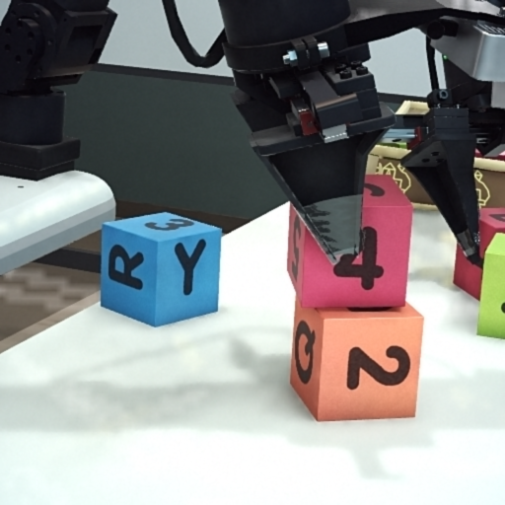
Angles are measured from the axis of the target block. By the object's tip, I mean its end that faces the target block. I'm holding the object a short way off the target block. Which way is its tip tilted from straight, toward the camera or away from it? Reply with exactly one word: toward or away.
away

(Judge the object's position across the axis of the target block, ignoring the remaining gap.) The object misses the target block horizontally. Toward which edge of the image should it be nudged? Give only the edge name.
right

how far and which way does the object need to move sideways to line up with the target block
7 mm right

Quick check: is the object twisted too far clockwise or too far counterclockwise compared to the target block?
clockwise

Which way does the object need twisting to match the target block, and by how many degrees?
Counterclockwise, 7°

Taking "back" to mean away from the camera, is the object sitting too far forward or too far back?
too far back

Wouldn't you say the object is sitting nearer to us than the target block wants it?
No

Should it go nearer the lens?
Yes
